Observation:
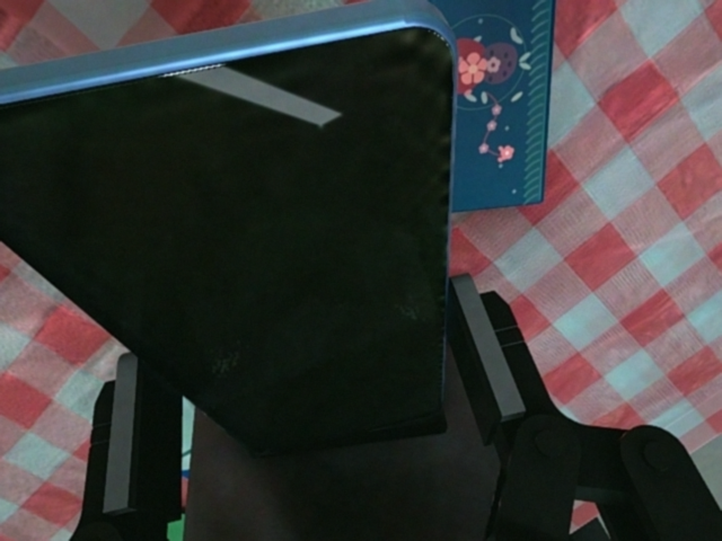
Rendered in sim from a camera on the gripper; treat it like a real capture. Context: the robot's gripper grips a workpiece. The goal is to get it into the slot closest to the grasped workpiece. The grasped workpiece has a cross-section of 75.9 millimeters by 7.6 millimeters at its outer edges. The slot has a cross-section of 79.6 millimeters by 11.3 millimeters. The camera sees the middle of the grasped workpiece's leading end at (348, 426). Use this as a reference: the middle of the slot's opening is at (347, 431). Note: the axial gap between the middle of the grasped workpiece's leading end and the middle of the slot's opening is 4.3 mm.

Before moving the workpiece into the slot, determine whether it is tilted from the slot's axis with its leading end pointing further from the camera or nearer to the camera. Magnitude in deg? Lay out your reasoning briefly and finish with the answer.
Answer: If it were straight, the workpiece would be seen about 19° from end-on
It's seen about 18° from end-on
Its back end leans 19 - 18 = 1° nearer to the camera, so its leading end points further from the camera
Answer: 1° further
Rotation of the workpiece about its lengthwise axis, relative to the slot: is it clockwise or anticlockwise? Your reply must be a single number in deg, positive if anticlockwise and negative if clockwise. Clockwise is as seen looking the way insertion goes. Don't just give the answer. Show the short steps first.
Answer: Across its leading end, its midline runs from (262, 447) to (433, 406)
Matched to the slot, that would run from (262, 440) to (435, 413)
So it's rolled about 5° anticlockwise
Answer: 5
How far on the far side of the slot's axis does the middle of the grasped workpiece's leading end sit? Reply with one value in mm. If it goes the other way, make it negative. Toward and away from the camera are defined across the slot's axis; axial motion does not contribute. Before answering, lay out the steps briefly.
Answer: Leading end at (348, 426), slot at (347, 431)
Gap along the axis ≈ 4.3 mm
Pushed straight in, it lands at (349, 430)
Its miss has a component of 0.6 px further from the camera
Scale that way ≈ 2.48 px/mm
Offset = 0.6 / 2.48 = 0.2 mm
Answer: 0.2
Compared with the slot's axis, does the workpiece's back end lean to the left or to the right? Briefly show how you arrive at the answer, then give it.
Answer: Leading end at (348, 426)
50 mm back along its center line: (325, 379)
If it were straight, that would be at (336, 374)
The difference has a component of 11.5 px to the left
At about 3.25 px/mm, that's 11.5 / 3.25 = 3.5 mm
Its back end leans asin(3.5 / 50) = 4° that way, so its leading end points to the right
Answer: left
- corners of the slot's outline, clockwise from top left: (248, 430), (442, 404), (448, 432), (248, 459)
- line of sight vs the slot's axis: 18°
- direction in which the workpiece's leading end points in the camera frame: [0.12, 0.56, 0.82]
